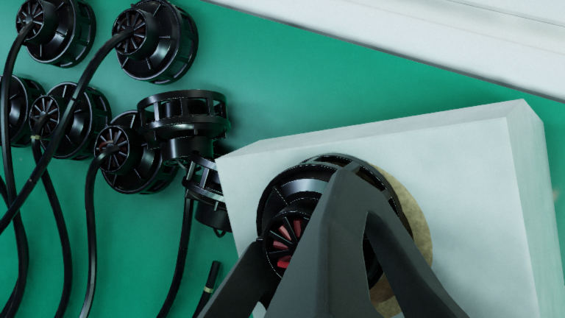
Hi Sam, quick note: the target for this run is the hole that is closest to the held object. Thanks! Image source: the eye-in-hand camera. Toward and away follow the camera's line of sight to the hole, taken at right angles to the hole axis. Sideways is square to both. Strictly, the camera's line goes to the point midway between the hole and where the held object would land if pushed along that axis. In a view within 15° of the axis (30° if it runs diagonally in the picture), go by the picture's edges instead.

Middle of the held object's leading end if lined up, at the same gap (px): (345, 242)
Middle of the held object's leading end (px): (339, 217)
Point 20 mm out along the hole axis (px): (316, 268)
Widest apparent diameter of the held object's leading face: 136 px
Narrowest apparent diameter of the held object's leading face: 116 px
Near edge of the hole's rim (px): (395, 200)
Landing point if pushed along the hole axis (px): (340, 217)
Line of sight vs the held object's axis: 30 degrees
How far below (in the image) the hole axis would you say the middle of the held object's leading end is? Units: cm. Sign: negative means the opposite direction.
-0.63
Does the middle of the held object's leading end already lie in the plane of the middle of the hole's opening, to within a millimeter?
Yes
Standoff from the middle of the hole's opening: 0.07 cm
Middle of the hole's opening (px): (346, 241)
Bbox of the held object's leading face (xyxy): [280, 152, 404, 280]
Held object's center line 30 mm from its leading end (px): (292, 257)
